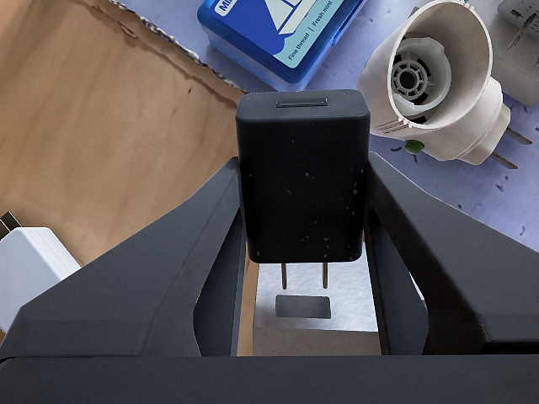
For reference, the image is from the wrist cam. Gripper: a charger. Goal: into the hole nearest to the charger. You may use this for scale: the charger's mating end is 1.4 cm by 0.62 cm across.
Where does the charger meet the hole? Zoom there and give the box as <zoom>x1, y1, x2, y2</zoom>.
<zoom>180, 120, 440, 380</zoom>
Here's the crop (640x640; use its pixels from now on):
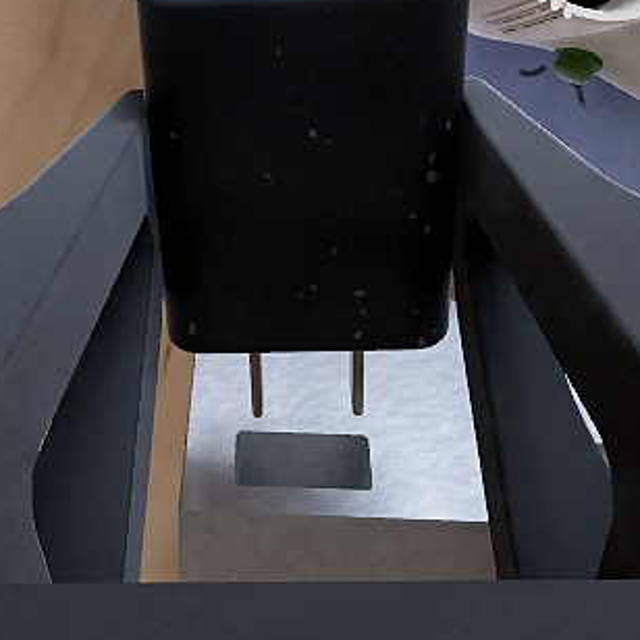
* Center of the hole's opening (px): (302, 459)
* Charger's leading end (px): (306, 401)
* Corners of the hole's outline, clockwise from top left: (236, 430), (368, 435), (373, 490), (233, 485)
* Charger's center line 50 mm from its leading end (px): (300, 43)
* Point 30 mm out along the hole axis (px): (313, 275)
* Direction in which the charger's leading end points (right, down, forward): [0.05, 0.85, 0.53]
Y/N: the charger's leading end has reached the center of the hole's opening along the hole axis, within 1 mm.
No
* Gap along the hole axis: 10.7 mm
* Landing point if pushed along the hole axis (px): (303, 463)
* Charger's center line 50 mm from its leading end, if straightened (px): (328, 41)
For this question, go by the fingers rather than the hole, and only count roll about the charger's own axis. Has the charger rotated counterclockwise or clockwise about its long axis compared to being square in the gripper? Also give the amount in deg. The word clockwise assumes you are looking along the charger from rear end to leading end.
Counterclockwise, 1°
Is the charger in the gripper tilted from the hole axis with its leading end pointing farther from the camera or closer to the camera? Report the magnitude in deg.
Farther, 1°
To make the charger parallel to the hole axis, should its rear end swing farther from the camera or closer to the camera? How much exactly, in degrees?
Farther, 1°
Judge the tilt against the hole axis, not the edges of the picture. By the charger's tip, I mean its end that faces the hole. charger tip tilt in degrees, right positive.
3
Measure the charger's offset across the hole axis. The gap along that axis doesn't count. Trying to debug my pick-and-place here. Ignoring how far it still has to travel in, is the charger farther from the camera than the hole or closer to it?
Closer
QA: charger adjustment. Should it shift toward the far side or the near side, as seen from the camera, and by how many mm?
Far side, 0.7 mm
